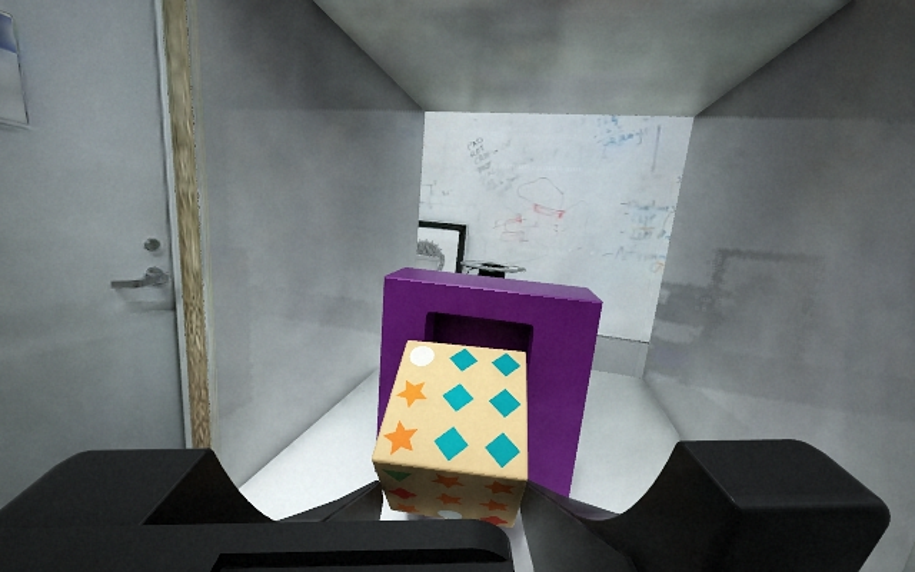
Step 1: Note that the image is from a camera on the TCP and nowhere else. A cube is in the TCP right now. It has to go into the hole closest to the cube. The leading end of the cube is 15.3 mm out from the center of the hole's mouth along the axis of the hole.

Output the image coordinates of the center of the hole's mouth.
(474, 368)

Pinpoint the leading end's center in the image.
(465, 378)

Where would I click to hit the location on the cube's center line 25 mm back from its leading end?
(459, 422)

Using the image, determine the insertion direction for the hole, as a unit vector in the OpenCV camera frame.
[0.16, -0.18, 0.97]

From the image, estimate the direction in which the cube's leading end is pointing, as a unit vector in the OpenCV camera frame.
[0.13, -0.65, 0.75]

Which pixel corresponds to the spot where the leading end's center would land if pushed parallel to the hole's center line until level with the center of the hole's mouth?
(468, 366)

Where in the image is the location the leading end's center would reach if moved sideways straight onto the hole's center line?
(470, 380)

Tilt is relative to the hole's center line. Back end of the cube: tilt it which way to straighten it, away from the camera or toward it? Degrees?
Toward the camera, 29°

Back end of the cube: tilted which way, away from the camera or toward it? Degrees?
Away from the camera, 29°

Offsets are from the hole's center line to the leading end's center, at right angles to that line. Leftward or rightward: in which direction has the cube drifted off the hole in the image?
Leftward

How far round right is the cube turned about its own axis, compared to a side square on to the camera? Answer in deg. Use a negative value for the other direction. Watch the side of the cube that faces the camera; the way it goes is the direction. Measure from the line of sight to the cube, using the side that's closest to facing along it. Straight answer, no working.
-4

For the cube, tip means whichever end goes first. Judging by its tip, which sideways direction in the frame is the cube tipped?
Left

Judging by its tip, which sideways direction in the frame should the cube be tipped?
Right

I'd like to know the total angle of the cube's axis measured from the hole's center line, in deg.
30
